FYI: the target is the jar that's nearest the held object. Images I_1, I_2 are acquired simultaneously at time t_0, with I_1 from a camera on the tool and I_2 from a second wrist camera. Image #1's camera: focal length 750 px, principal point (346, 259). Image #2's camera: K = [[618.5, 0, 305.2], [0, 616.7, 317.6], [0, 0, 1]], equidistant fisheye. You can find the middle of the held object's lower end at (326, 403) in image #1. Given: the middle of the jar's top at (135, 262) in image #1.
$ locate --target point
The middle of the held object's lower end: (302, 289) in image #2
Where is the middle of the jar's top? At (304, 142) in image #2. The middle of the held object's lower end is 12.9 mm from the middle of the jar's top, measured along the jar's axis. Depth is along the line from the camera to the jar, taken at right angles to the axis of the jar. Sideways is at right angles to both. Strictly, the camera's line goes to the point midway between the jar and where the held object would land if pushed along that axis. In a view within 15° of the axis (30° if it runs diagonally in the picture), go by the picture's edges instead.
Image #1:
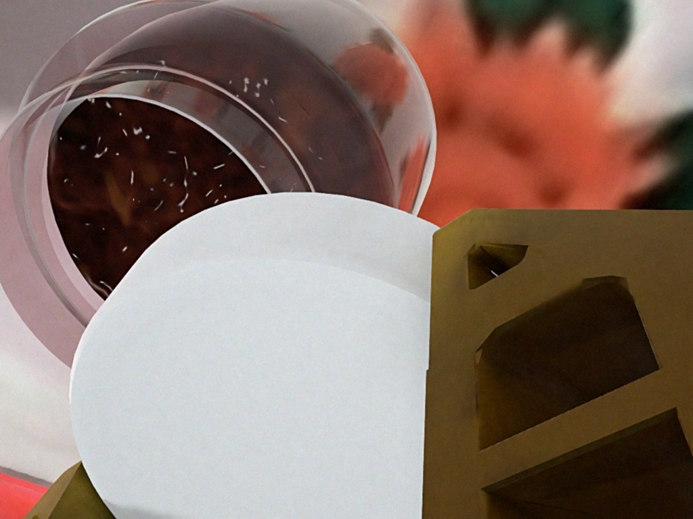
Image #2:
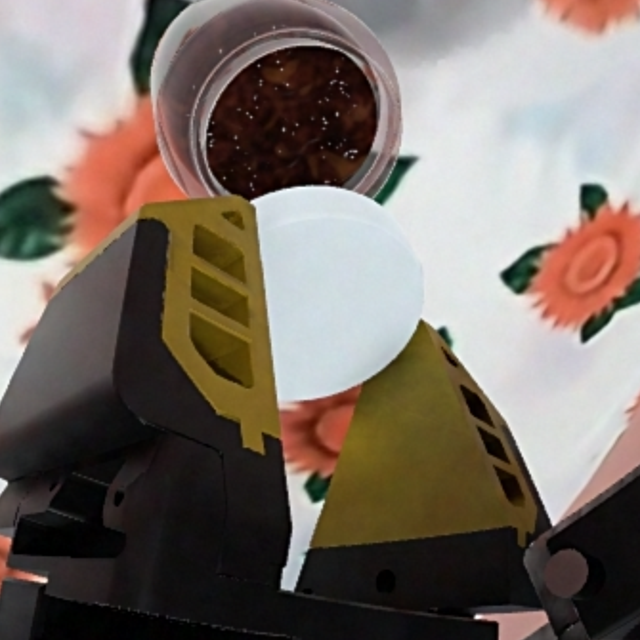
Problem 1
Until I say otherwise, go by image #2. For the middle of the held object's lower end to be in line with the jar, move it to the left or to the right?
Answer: Right

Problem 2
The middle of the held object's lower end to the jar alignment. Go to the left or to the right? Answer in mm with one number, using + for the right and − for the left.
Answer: 4.4

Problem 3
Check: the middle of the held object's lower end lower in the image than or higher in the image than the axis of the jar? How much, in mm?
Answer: Lower, 32.8 mm

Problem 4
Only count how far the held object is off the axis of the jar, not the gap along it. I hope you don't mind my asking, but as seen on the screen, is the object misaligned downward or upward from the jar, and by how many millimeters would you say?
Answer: Downward, 32.8 mm

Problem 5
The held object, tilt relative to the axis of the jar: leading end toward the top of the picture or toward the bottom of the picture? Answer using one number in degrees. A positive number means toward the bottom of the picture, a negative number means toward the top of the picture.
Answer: -4

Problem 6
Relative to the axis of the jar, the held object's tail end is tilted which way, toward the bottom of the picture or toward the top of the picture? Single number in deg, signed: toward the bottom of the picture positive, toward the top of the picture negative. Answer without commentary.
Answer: 4
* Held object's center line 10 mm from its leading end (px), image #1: (307, 463)
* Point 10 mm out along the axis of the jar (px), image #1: (97, 295)
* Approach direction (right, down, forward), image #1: [0.26, -0.41, 0.87]
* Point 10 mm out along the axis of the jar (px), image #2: (317, 156)
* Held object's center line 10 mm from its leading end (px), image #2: (310, 315)
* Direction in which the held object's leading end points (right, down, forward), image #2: [-0.20, -0.63, 0.75]
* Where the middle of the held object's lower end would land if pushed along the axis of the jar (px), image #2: (288, 263)
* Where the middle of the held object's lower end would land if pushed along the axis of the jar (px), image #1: (353, 348)

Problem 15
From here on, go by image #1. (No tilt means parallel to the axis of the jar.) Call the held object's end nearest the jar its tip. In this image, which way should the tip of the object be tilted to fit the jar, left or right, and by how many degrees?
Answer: Right, 6 degrees
